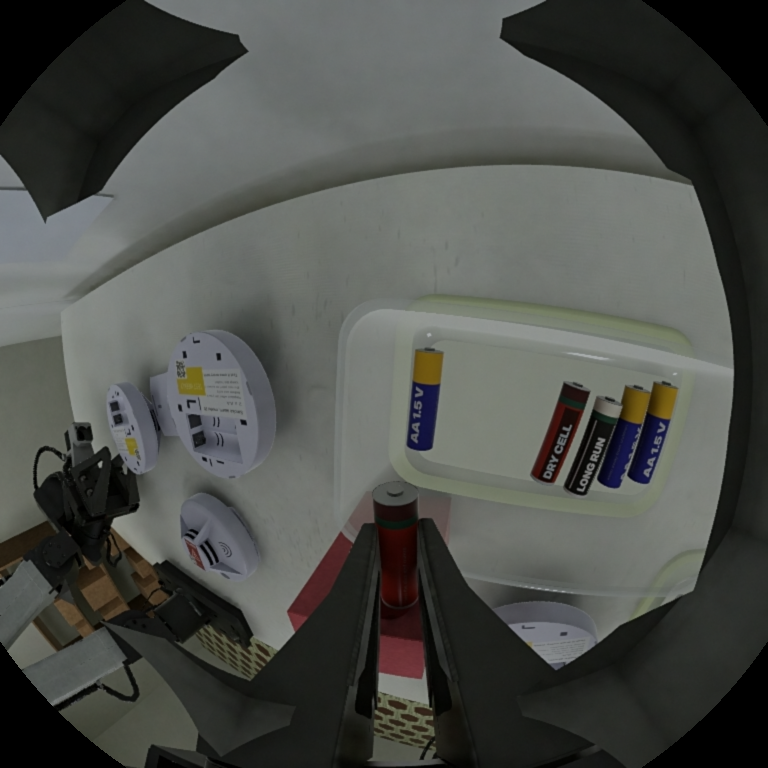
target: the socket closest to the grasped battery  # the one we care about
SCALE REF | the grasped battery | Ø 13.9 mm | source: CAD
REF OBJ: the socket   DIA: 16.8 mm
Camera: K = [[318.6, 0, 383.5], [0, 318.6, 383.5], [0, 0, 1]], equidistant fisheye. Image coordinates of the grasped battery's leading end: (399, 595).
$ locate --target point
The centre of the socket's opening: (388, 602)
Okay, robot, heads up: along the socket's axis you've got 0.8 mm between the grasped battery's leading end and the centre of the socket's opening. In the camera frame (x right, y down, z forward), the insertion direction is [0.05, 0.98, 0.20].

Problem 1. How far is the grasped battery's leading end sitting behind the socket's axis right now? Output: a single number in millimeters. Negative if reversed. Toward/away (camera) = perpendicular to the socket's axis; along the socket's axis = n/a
+2.7
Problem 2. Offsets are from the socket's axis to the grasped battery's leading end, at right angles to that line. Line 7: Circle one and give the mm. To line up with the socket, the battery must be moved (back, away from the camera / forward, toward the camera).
Forward, toward the camera, 2.7 mm
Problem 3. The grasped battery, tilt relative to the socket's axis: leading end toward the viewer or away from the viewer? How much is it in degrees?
1 degree away
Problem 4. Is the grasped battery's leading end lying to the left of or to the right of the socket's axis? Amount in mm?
4.3 mm right
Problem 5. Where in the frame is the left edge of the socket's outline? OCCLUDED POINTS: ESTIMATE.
(366, 603)
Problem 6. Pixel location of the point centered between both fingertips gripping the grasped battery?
(397, 531)
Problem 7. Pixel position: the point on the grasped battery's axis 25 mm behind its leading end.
(398, 550)
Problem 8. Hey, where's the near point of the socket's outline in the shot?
(389, 619)
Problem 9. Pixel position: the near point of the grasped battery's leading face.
(400, 609)
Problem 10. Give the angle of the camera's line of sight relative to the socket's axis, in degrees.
39
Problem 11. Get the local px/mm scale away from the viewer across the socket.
1.9
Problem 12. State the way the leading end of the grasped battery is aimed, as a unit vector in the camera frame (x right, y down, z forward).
[0.05, 0.97, 0.22]
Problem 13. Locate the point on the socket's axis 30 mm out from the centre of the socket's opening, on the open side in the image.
(385, 546)
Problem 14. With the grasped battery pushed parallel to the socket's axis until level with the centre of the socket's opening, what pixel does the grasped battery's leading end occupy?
(400, 597)
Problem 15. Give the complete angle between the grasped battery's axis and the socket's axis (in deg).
1
